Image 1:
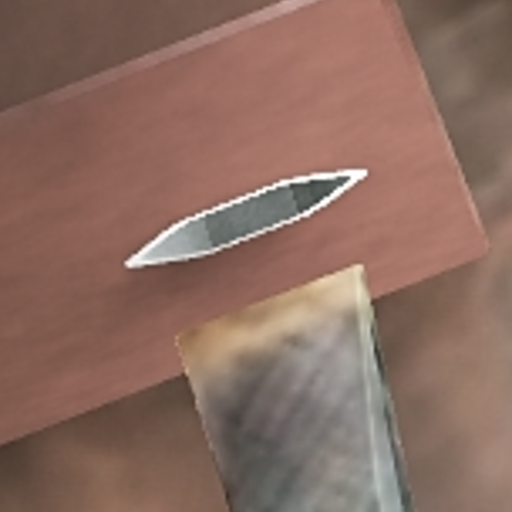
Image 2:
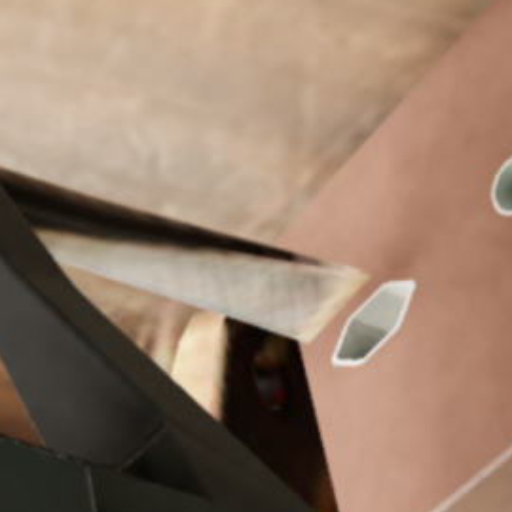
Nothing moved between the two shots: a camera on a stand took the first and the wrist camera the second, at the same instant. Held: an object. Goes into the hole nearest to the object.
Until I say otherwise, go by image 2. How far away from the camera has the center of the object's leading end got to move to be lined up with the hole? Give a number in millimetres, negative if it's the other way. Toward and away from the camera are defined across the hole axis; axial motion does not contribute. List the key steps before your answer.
Image 2: leading end at (337, 308), hole at (372, 323)
Image 1: leading end at (268, 301), hole at (246, 218)
Let g be the gap along the axis, d the offset away from image 2's camera, and s the offset downward in image 2
s ≈ -0.4 mm
In image 2 it looks 5.8 mm out along the axis: 0.81 g + 0.58 d = 5.8
In image 1 it looks -0.4 mm across the axis (right is positive): 0.71 d + 0.7 s = -0.4
Solving: g = 7.3 mm, d = -0.2 mm
Answer: +0.2
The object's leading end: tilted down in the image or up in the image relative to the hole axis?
up
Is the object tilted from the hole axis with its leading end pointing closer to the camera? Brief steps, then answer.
If it were straight, the object would be seen about 56° from end-on
It's seen about 48° from end-on
Its back end leans 56 - 48 = 8° closer to the camera, so its leading end points farther from the camera
Answer: no
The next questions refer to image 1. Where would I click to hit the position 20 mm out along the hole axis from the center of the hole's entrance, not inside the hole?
(323, 446)
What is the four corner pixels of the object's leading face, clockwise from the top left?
(172, 334), (359, 261), (365, 268), (178, 340)
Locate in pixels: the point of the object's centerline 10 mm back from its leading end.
(298, 414)
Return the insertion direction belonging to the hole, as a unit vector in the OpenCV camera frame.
[-0.33, -0.85, 0.41]
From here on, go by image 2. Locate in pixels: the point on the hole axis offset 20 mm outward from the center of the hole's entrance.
(270, 285)
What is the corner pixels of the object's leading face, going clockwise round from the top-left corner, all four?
(368, 269), (371, 276), (307, 345), (304, 338)
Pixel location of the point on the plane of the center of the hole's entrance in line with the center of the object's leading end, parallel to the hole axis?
(374, 321)
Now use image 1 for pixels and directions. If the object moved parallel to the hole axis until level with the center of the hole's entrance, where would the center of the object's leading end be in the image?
(241, 220)
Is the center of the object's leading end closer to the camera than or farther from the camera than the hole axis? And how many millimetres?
farther, 0.1 mm
